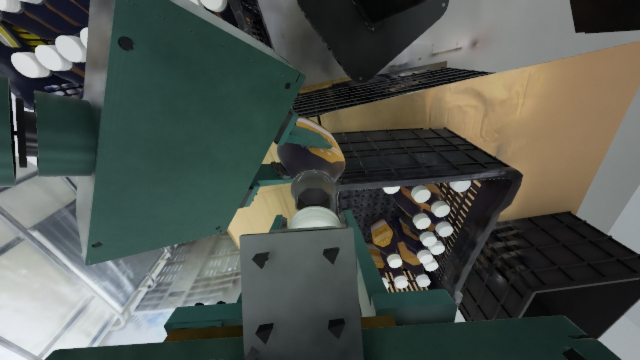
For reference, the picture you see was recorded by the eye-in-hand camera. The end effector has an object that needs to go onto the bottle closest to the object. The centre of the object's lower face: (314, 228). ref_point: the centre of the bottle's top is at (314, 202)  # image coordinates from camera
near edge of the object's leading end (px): (314, 205)
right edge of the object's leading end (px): (340, 228)
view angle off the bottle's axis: 37°
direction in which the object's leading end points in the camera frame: [-0.03, -0.36, 0.93]
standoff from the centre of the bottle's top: 24.0 mm
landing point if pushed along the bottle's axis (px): (314, 207)
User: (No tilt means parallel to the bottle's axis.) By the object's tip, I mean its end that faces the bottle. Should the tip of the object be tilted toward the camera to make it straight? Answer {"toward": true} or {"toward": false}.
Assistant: {"toward": true}
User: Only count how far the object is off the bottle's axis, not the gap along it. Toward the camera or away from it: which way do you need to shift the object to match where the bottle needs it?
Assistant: Toward
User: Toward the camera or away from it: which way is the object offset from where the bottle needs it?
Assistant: Away
